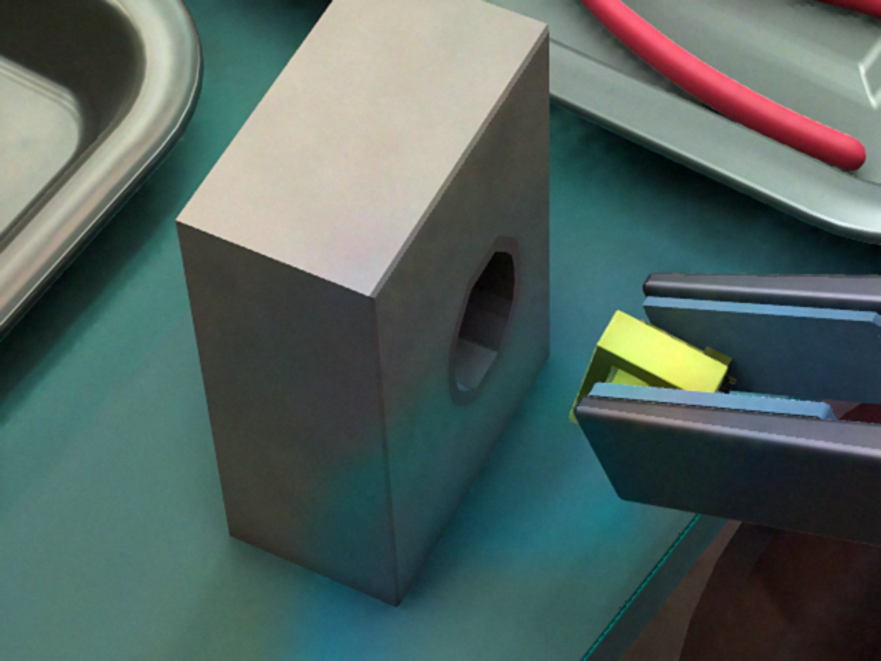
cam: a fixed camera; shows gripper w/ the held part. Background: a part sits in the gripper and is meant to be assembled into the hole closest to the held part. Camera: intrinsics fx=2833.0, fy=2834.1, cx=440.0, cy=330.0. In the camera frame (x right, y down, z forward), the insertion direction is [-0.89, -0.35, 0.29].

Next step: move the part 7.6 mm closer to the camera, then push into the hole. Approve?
Not yet. That move goes the wrong way. Tilt the part's tail end 6 deg up in the image and 10 deg closer to the camera, pivoting on its leading end. Move the part 7.6 mm farther from the camera. Then push it straight in.

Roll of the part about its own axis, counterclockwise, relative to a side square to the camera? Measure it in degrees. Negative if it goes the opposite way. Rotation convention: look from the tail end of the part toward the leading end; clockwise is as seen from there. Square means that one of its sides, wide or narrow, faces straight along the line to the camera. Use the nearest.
-32
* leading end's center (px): (591, 365)
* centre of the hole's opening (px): (485, 322)
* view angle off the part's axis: 86 deg
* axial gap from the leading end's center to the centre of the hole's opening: 22.2 mm
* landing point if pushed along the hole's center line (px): (472, 318)
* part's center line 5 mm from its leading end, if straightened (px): (619, 376)
